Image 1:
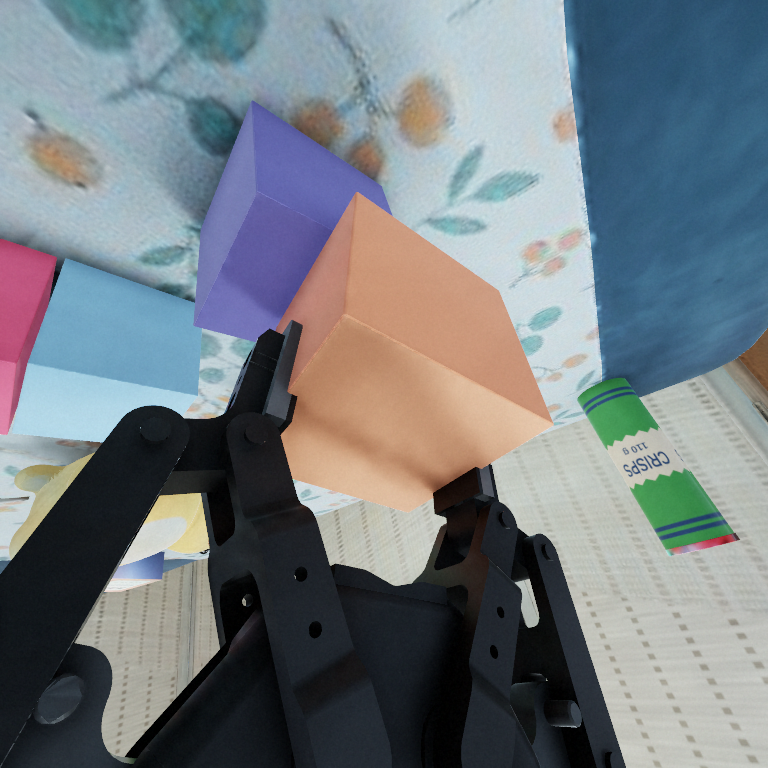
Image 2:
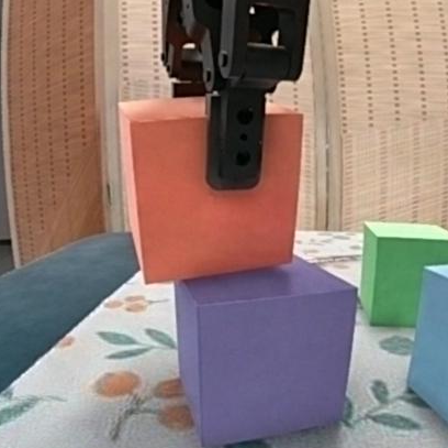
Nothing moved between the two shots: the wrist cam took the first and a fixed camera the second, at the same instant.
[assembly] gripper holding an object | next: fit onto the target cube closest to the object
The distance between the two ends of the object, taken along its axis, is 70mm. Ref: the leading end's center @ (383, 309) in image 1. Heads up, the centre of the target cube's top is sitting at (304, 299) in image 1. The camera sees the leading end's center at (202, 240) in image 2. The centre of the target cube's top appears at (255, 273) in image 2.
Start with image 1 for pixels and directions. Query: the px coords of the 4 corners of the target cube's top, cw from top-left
(257, 190), (415, 272), (330, 362), (192, 326)
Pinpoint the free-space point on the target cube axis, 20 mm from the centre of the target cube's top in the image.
(308, 334)
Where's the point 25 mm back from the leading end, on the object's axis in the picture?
(384, 347)
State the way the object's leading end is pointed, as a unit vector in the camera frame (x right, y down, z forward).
[-0.01, -0.73, 0.69]
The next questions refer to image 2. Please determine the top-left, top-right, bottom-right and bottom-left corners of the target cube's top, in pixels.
(171, 262), (293, 252), (359, 287), (195, 305)
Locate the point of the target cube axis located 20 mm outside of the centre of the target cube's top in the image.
(255, 231)
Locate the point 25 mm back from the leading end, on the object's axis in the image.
(201, 195)
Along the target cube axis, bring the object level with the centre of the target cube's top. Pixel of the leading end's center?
(203, 263)
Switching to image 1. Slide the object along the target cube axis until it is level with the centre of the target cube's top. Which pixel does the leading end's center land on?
(377, 289)
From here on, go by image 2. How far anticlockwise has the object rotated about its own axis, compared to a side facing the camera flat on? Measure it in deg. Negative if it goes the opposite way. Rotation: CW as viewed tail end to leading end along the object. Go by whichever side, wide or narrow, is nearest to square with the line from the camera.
14
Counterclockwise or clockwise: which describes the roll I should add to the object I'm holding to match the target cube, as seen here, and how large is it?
Clockwise, 3°.
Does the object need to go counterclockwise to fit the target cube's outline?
No
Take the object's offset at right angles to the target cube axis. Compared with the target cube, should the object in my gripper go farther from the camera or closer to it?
It should go closer to the camera.
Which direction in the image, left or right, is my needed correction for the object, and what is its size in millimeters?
Right, 26.1 mm
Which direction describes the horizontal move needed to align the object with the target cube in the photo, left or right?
Right
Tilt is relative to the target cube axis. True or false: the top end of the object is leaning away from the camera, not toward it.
False
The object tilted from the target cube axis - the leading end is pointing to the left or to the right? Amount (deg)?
2° left
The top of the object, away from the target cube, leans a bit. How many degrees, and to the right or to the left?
2° to the right
